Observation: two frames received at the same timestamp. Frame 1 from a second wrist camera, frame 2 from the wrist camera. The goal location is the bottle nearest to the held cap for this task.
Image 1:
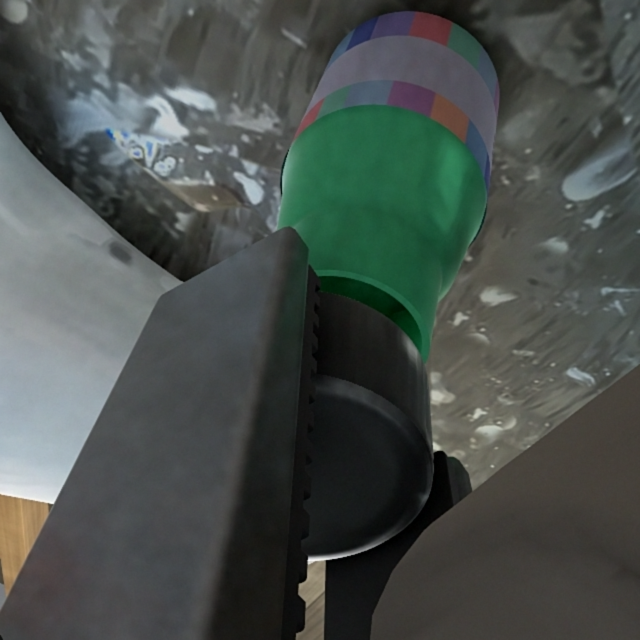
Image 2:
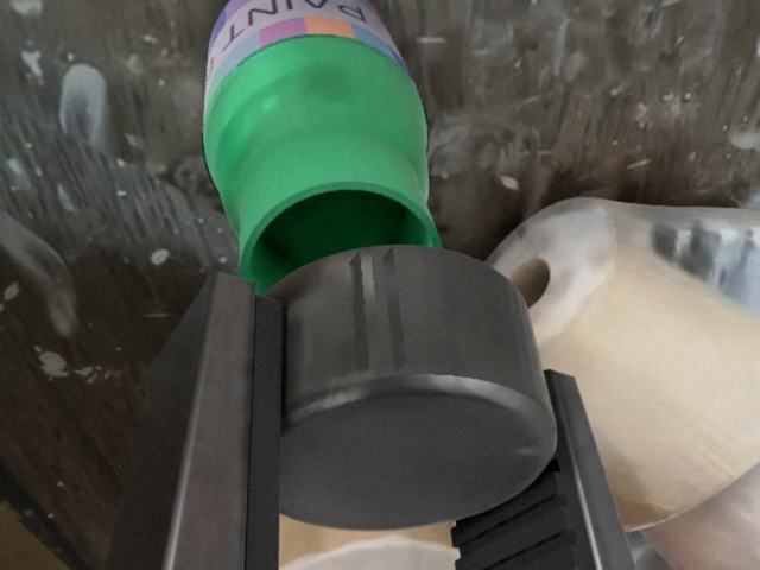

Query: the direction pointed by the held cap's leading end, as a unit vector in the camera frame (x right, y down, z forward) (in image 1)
[0.05, -0.59, 0.80]
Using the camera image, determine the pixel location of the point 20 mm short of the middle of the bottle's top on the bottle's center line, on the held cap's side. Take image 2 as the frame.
[363, 371]
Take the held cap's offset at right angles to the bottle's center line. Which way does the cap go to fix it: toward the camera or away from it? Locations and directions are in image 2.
Toward the camera, 1.8 mm.
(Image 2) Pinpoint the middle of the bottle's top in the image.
[343, 270]
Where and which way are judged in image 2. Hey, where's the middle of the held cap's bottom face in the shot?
[386, 342]
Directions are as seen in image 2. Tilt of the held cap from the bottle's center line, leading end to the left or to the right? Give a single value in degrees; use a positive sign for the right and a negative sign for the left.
6
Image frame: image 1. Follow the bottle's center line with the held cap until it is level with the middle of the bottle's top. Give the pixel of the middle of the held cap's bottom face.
[325, 322]
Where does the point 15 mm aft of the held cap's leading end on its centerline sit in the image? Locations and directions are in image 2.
[397, 451]
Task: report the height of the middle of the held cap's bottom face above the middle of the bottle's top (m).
0.0141 m
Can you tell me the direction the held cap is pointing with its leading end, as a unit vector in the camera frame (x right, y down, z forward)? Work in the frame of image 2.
[-0.08, -0.76, 0.65]
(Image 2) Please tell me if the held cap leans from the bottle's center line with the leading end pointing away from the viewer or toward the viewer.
Toward
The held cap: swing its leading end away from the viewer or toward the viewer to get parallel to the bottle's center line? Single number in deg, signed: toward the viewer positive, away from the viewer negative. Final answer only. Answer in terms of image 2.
-11
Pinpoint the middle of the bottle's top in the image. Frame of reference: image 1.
[342, 336]
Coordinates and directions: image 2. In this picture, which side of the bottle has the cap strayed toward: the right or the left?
It has strayed toward the right.
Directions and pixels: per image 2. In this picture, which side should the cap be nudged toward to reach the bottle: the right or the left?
It should be nudged toward the left.
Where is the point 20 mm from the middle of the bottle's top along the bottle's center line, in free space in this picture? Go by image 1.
[313, 436]
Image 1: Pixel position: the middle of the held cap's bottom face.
[304, 389]
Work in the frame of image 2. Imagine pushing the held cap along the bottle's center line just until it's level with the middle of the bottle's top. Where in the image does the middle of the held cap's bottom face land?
[369, 275]
